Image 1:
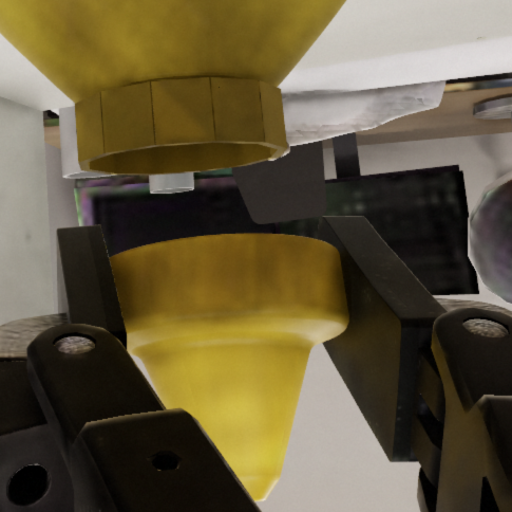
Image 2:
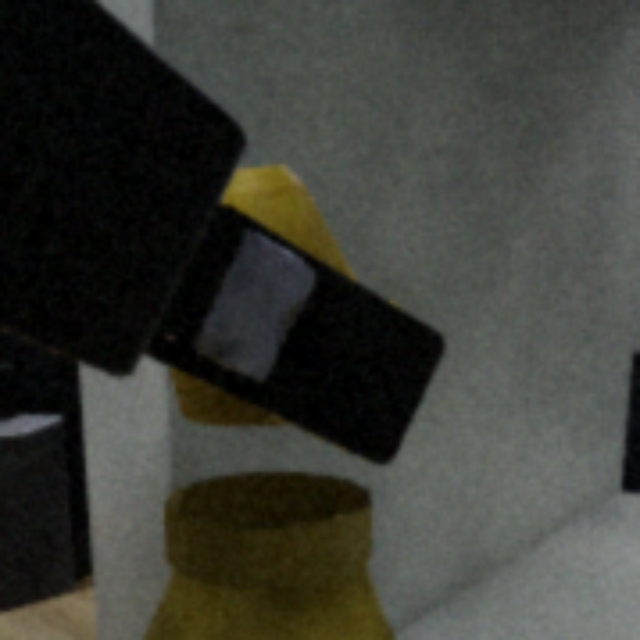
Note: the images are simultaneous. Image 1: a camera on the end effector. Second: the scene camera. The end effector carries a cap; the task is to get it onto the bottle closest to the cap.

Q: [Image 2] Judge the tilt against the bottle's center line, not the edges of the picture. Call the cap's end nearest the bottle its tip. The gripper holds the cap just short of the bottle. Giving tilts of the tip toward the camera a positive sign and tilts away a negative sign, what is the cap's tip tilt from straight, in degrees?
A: -5°

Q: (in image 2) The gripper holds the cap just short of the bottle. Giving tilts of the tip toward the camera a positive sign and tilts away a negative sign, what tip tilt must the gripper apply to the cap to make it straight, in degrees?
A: +5°

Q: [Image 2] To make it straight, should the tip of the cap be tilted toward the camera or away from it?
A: The tip should be tilted 5° toward the camera.

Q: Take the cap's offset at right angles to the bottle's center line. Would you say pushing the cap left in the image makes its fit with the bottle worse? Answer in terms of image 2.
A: No

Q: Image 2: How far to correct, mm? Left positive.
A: 4.6 mm

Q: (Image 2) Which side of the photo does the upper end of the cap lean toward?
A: The left.

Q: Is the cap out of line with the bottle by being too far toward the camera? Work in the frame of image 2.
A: No

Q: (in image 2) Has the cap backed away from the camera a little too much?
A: Yes
